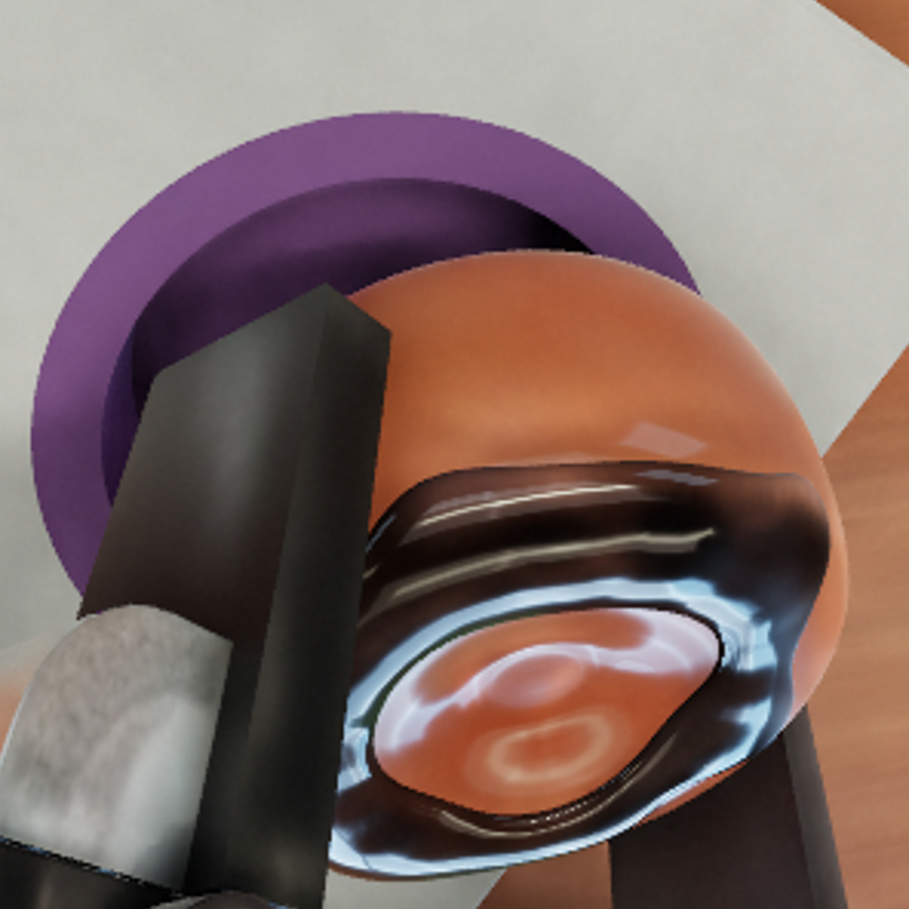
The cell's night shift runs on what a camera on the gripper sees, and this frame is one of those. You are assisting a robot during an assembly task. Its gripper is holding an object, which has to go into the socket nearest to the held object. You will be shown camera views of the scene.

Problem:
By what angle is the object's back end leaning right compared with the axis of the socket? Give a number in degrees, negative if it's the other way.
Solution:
1
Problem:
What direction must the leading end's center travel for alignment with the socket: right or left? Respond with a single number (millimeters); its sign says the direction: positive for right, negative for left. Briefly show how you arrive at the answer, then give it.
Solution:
Leading end at [486, 463], socket at [391, 443]
Gap along the axis ≈ 8.4 mm
Pushed straight in, it lands at [475, 418]
Its miss has a component of 87.0 px right
Scale that way ≈ 9.07 px/mm
Offset = 87.0 / 9.07 = 9.6 mm
Final answer: -9.6
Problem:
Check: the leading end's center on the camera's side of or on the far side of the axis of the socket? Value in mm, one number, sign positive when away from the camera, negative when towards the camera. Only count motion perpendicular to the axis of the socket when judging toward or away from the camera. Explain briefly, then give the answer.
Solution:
Leading end at [486, 463], socket at [391, 443]
Gap along the axis ≈ 8.4 mm
Pushed straight in, it lands at [475, 418]
Its miss has a component of 9.4 px towards the camera
Scale that way ≈ 7.97 px/mm
Offset = 9.4 / 7.97 = 1.2 mm
Final answer: -1.2
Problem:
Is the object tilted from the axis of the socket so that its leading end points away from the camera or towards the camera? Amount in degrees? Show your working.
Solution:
If it were straight, the object would be seen about 35° from end-on
It's seen about 51° from end-on
Its back end leans 51 - 35 = 16° away from the camera, so its leading end points towards the camera
Final answer: 16° towards
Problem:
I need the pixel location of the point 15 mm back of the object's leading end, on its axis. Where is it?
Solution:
[517, 598]
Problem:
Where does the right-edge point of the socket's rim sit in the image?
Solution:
[662, 392]
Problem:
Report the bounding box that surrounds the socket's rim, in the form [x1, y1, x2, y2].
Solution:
[101, 178, 661, 677]
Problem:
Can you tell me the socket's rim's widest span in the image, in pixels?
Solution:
564
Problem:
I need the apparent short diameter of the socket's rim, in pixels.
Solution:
494
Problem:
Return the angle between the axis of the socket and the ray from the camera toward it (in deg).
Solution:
33
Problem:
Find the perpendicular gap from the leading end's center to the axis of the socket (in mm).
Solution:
9.7
